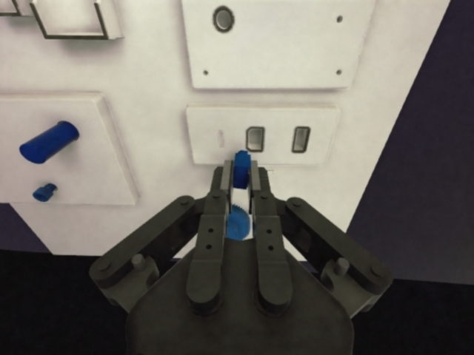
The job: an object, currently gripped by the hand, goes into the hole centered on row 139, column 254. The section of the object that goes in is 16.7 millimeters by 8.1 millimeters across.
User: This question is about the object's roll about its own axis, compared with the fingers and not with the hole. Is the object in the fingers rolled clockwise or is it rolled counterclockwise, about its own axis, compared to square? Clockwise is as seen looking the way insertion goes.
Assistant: clockwise
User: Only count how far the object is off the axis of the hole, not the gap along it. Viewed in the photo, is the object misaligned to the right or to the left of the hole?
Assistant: Left
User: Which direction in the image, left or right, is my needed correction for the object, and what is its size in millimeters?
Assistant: Right, 11.4 mm
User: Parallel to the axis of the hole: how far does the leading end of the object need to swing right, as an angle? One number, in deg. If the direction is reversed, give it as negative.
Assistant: -0.4
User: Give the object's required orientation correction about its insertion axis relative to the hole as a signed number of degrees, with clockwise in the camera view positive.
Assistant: -8.4°
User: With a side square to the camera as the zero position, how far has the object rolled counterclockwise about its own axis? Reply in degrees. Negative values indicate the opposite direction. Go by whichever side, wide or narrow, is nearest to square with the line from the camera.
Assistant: -6.4
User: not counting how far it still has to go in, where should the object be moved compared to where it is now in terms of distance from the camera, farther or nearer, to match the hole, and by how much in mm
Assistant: nearer, 13.1 mm
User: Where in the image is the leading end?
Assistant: [241, 158]
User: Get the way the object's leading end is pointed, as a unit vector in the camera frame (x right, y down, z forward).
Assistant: [0.04, -0.61, 0.79]
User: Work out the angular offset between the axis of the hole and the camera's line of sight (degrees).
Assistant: 27.1°
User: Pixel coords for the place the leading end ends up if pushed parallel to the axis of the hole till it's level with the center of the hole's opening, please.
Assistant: [241, 154]
